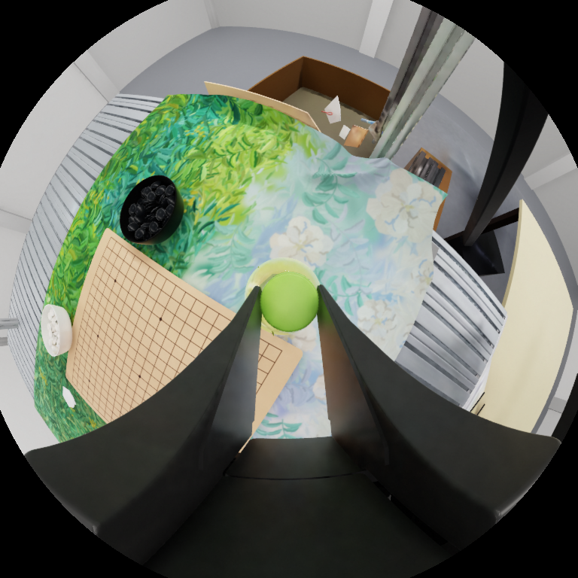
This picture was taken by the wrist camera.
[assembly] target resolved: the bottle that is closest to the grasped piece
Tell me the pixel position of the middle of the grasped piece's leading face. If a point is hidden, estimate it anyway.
(289, 300)
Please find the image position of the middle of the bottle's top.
(280, 295)
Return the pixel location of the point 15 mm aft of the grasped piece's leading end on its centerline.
(289, 302)
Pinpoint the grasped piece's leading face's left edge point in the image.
(260, 300)
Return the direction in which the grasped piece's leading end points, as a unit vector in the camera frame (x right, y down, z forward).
[-0.01, -0.02, 1.00]
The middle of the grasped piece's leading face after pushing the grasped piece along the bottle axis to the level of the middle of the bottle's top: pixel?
(289, 300)
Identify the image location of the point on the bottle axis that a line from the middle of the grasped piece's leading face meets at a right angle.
(280, 294)
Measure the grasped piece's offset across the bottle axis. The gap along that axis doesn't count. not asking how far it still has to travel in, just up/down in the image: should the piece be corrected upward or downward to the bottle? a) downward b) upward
b
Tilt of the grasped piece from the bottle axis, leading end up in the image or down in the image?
up
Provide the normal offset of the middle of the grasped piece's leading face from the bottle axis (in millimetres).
6.2 mm
